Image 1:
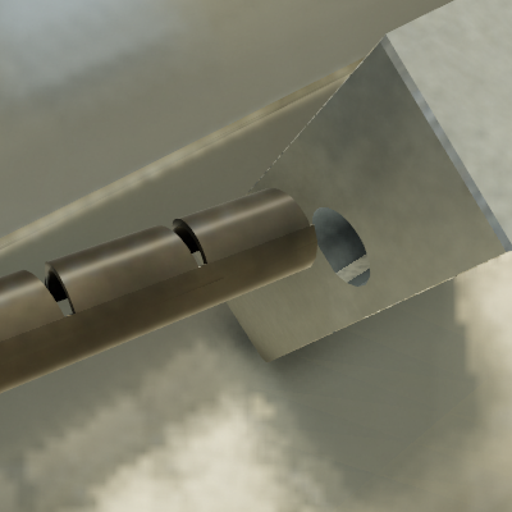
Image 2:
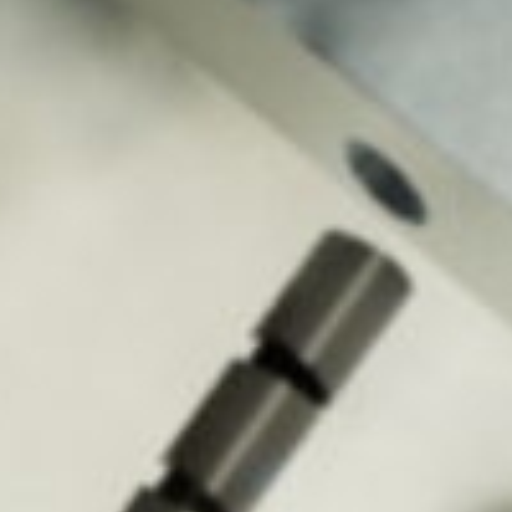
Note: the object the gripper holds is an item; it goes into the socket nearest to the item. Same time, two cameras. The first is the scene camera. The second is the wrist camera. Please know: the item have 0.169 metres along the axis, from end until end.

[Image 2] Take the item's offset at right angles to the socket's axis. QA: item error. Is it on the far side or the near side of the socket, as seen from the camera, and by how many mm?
Near side, 6.5 mm
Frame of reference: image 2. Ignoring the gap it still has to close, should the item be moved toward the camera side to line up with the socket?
No
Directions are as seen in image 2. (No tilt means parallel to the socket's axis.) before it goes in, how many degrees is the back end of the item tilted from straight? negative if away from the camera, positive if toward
+10°
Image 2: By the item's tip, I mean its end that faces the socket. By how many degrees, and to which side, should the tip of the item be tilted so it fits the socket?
6° to the right
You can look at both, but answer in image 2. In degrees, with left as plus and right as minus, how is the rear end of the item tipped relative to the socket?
-6°
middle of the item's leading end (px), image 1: (290, 228)
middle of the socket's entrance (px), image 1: (340, 247)
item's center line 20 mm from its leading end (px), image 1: (146, 281)
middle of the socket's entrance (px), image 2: (384, 183)
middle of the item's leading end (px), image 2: (373, 254)
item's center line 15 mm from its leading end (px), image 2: (284, 377)
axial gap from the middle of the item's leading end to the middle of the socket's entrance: 7.3 mm
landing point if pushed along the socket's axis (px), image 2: (427, 195)
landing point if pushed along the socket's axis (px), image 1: (336, 201)
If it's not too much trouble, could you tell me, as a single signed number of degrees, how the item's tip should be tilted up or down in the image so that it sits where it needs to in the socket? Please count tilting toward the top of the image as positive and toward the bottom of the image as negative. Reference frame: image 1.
+8°
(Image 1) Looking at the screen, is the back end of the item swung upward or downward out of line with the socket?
upward
